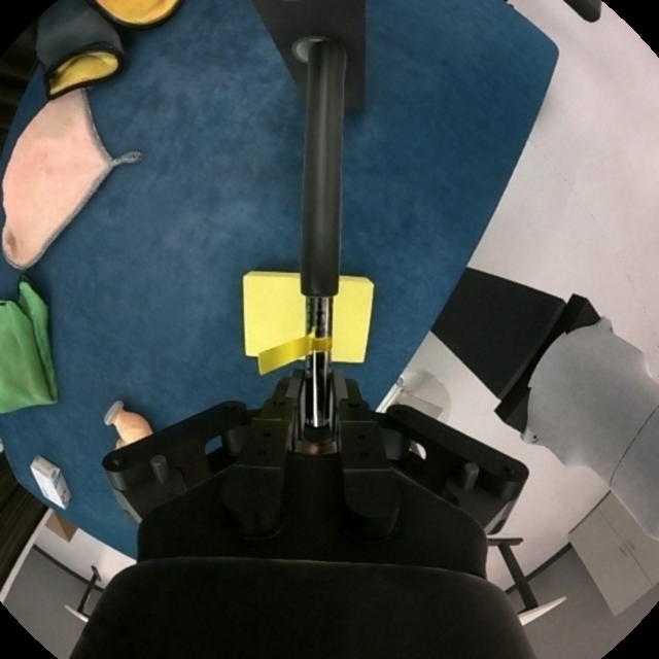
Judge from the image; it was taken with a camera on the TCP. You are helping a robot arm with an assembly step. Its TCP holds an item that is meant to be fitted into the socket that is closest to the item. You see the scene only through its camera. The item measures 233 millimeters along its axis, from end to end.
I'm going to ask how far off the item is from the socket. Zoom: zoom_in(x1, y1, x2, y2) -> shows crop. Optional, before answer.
zoom_in(190, 0, 420, 230)
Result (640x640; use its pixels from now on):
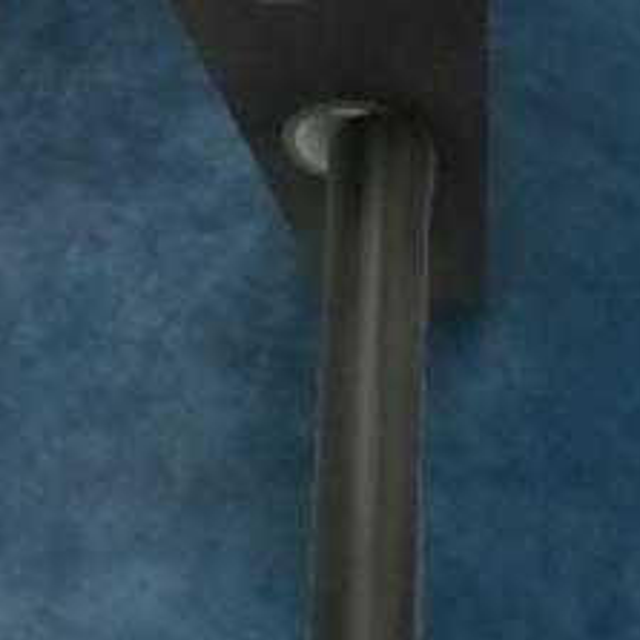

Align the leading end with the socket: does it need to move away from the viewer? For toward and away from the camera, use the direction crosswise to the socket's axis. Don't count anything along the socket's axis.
yes

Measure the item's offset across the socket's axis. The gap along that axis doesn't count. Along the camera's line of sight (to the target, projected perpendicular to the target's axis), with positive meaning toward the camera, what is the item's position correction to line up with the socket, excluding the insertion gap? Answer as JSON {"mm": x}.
{"mm": -6.9}

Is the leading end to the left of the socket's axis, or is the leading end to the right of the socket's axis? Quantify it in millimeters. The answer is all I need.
right, 6.2 mm

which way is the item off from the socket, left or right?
right

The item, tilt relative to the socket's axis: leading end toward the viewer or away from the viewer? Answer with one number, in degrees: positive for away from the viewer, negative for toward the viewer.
6

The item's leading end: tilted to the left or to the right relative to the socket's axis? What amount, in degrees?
right, 1 deg
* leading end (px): (381, 144)
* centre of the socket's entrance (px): (348, 142)
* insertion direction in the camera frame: [0.01, -0.95, -0.32]
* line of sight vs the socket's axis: 55 deg
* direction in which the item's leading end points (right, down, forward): [0.03, -0.97, -0.23]
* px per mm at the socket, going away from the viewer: 2.6
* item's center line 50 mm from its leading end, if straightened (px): (379, 368)
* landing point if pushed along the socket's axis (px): (382, 124)
